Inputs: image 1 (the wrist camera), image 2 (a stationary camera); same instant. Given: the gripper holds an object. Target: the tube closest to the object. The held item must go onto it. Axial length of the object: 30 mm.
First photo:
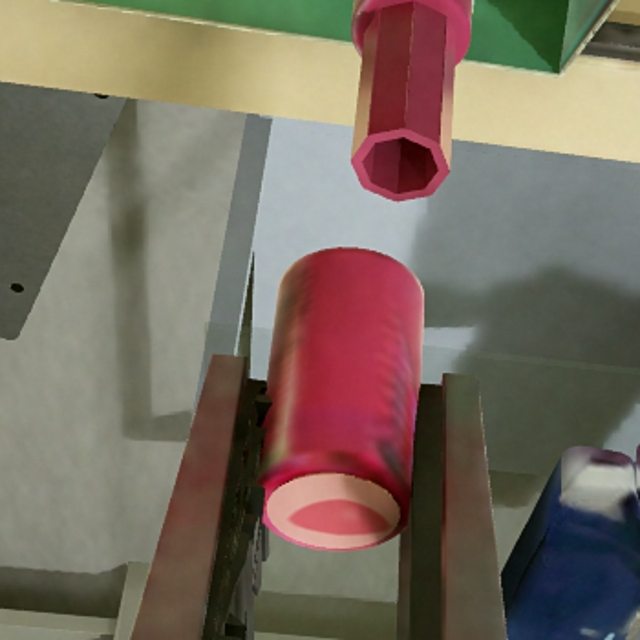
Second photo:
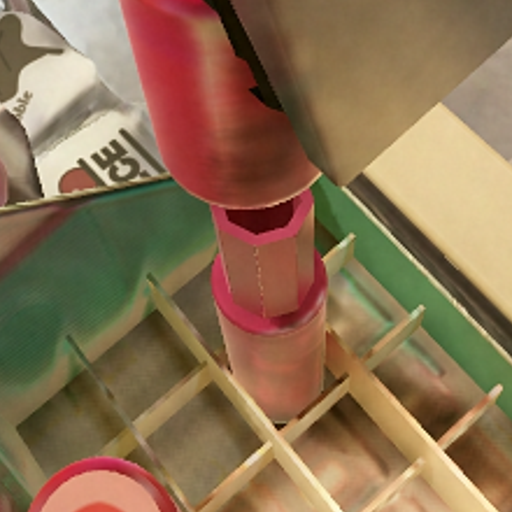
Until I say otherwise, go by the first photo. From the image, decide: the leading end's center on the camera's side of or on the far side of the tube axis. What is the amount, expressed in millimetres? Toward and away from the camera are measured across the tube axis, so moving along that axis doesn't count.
4.0 mm to the camera's side

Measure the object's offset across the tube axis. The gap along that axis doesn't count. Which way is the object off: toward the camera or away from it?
Toward the camera, 4.0 mm.
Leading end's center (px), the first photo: (351, 295)
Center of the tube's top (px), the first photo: (400, 166)
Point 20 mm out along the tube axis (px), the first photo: (391, 278)
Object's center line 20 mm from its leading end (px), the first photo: (339, 433)
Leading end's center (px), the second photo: (245, 131)
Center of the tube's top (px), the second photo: (259, 197)
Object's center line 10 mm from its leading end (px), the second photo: (239, 72)
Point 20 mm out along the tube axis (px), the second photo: (250, 114)
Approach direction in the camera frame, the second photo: [0.20, 0.51, 0.84]
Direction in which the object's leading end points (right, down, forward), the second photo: [0.19, 0.53, 0.83]
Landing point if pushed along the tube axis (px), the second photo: (258, 243)
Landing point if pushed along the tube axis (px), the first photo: (367, 139)

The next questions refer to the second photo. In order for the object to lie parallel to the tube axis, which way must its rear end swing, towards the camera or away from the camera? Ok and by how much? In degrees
1.1 deg towards
